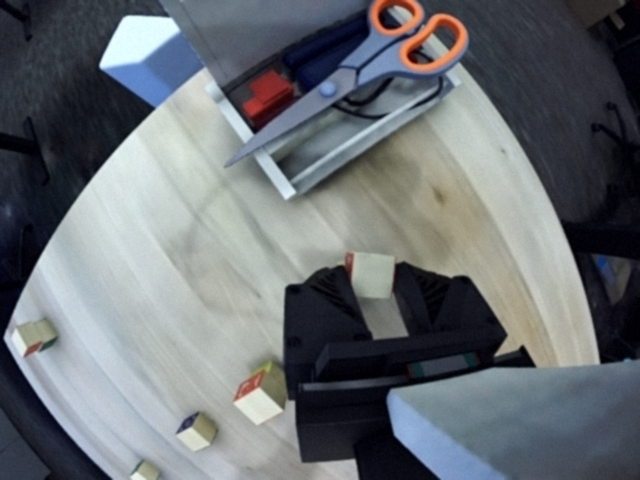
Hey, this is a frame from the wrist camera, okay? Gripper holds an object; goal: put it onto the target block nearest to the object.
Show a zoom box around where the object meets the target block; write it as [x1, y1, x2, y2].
[300, 210, 410, 320]
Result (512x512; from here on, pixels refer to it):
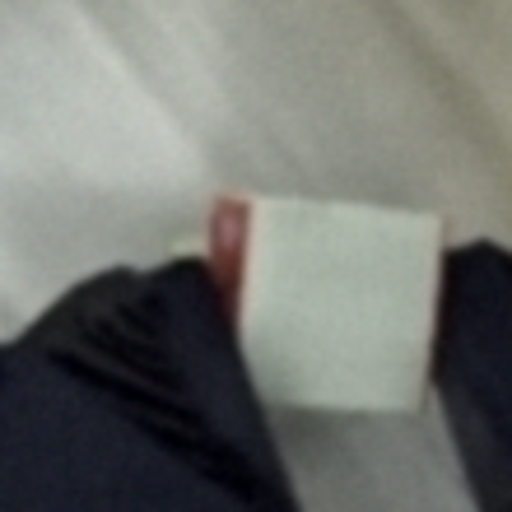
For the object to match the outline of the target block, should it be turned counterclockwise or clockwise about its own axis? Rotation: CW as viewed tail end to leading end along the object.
Counterclockwise
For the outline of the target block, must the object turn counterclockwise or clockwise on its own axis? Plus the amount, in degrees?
6° counterclockwise
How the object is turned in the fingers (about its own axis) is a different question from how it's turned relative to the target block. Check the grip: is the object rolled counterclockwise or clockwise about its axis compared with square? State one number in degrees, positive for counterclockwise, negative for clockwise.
-6
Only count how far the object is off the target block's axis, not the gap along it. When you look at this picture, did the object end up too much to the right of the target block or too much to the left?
right
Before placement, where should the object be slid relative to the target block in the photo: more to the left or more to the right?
It should be slid more to the left.
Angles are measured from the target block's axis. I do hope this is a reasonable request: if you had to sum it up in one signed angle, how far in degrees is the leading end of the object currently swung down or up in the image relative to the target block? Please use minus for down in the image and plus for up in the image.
-4°
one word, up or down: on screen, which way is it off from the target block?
up
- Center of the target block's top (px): (281, 341)
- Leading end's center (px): (294, 288)
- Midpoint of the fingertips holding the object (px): (309, 243)
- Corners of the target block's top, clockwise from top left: (191, 258), (370, 253), (367, 421), (191, 428)
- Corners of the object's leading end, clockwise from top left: (213, 193), (389, 208), (372, 379), (196, 369)
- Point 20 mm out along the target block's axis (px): (303, 369)
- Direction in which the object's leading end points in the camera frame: [-0.08, 0.01, 1.00]
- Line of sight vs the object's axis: 14°
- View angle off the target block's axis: 16°
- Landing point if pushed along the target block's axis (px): (291, 285)
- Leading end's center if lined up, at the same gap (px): (284, 345)
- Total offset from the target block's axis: 9.7 mm
